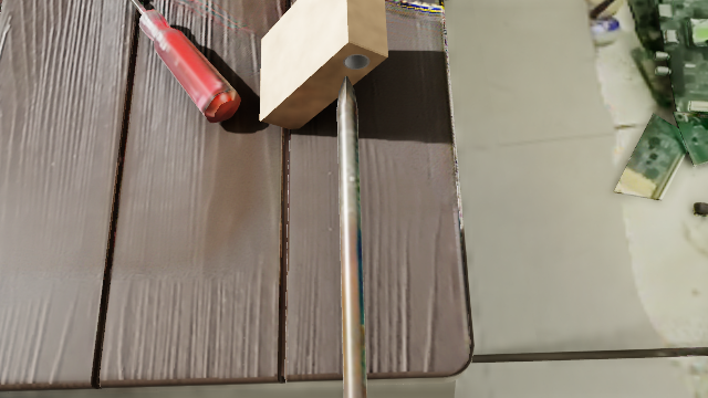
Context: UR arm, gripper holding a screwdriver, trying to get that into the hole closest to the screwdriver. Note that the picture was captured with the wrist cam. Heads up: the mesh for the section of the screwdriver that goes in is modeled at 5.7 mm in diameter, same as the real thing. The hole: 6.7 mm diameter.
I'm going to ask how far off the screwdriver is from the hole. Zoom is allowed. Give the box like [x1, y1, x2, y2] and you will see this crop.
[280, 10, 430, 160]
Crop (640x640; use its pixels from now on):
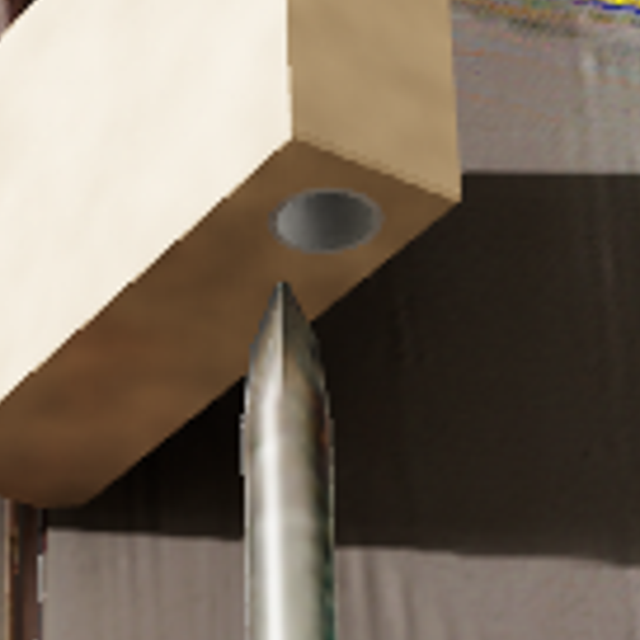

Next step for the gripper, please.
Swing the screwdriver's back end 5° to the near side, pivoting on its leading end. Move the screwdriver 3.0 mm right and 1.7 mm to the far side. Then guide it straight in.
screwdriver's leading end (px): [282, 283]
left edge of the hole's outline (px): [275, 223]
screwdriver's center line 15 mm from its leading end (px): [289, 492]
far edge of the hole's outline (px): [326, 249]
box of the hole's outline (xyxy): [275, 192, 375, 249]
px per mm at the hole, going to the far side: 8.5
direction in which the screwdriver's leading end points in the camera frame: [-0.03, -0.95, 0.30]
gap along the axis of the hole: 5.9 mm
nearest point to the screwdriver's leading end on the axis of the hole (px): [328, 296]
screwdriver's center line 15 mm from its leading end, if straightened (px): [289, 483]
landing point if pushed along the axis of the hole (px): [279, 208]
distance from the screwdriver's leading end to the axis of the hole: 3.5 mm
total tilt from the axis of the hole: 5°
